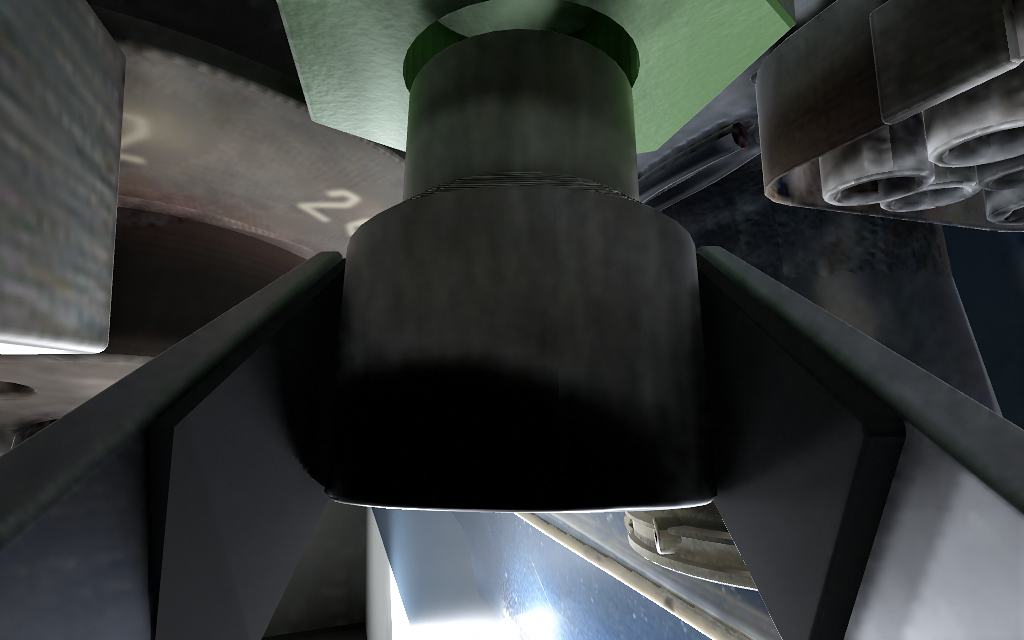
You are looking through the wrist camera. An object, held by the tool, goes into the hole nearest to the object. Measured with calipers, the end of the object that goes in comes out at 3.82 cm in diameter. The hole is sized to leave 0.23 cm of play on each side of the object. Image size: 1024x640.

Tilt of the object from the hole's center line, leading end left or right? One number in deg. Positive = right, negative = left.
1.4

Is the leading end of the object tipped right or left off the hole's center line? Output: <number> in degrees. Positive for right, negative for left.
1.4

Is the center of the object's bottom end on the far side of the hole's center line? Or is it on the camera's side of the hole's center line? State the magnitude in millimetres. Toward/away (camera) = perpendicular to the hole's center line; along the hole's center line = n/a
4.6 mm to the camera's side

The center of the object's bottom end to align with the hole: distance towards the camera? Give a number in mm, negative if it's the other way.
-4.6

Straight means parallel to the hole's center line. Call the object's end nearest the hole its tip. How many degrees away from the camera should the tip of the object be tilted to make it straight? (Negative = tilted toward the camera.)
-7.8°

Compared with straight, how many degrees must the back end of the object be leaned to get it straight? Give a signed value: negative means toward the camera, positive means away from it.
+7.8°
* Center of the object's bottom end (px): x=520, y=111
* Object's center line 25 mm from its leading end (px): x=520, y=243
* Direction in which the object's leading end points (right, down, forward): [0.01, -0.97, 0.26]
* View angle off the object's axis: 53.5 deg
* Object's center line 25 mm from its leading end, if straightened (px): x=524, y=250
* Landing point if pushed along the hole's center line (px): x=519, y=66
